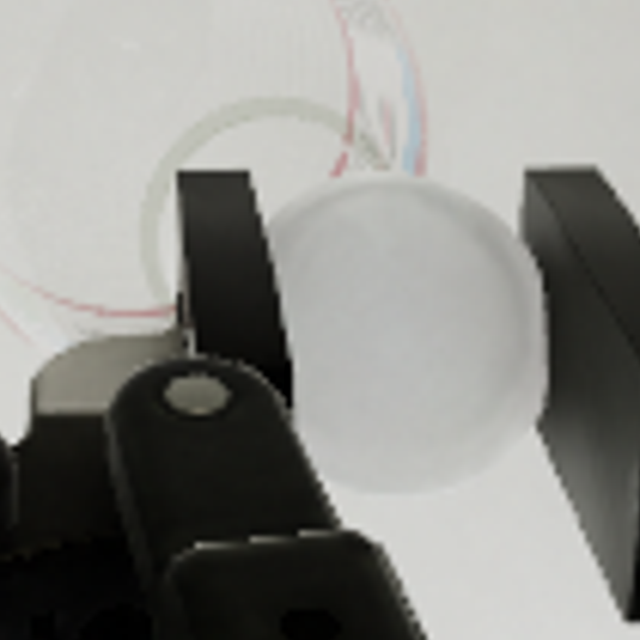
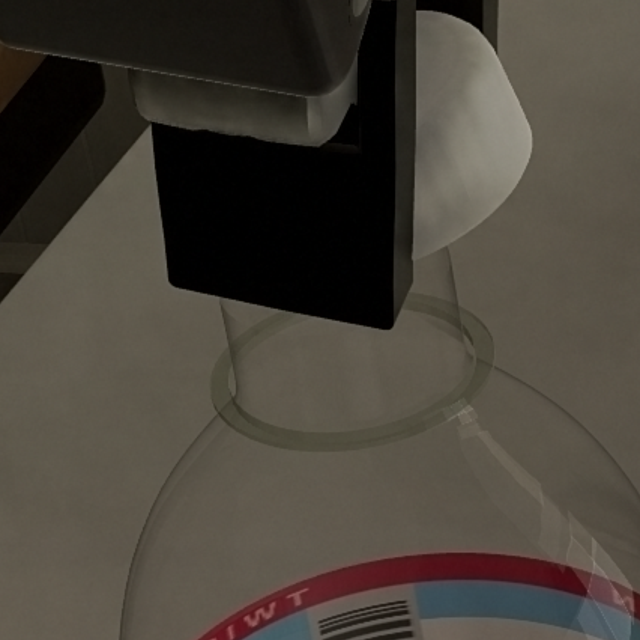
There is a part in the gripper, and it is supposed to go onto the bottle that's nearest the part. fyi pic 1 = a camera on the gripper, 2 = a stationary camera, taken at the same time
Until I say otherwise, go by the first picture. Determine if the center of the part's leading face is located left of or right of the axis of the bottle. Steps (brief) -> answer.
Leading end at (380, 324), bottle at (300, 259)
Gap along the axis ≈ 6.0 mm
Pushed straight on, it lands at (361, 305)
Its miss has a component of 61.7 px right
Scale that way ≈ 10.08 px/mm
Offset = 61.7 / 10.08 = 6.1 mm
Final answer: right

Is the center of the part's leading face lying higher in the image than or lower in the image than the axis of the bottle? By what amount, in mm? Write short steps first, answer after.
Leading end at (380, 324), bottle at (300, 259)
Gap along the axis ≈ 6.0 mm
Pushed straight on, it lands at (361, 305)
Its miss has a component of 49.1 px down in the image
Scale that way ≈ 10.23 px/mm
Offset = 49.1 / 10.23 = 4.8 mm
Final answer: 4.8 mm lower

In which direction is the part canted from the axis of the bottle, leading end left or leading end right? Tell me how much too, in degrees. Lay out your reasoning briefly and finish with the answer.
Leading end at (380, 324)
10 mm back along its center line: (398, 337)
If it were straight, that would be at (414, 358)
The difference has a component of 14.8 px left
At about 11.0 px/mm, that's 14.8 / 11.0 = 1.3 mm
Its tail end leans asin(1.3 / 10) = 7° that way, so its leading end points right
Final answer: 7° right

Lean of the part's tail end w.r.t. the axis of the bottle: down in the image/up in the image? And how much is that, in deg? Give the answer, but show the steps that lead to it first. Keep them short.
Leading end at (380, 324)
10 mm back along its center line: (398, 337)
If it were straight, that would be at (414, 358)
The difference has a component of 20.3 px up in the image
At about 11.22 px/mm, that's 20.3 / 11.22 = 1.8 mm
Its tail end leans asin(1.8 / 10) = 10° that way, so its leading end points down in the image
Final answer: 10° up
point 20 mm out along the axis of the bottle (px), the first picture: (360, 320)
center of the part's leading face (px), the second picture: (390, 187)
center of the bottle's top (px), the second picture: (333, 273)
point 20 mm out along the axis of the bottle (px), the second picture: (298, 87)
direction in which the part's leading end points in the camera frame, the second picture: [0.43, 0.80, 0.42]
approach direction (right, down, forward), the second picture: [0.22, 0.88, 0.42]
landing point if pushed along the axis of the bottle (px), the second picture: (400, 242)

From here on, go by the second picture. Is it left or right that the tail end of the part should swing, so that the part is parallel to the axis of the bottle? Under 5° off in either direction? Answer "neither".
right

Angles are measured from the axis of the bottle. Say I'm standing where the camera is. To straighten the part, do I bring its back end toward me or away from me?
Away
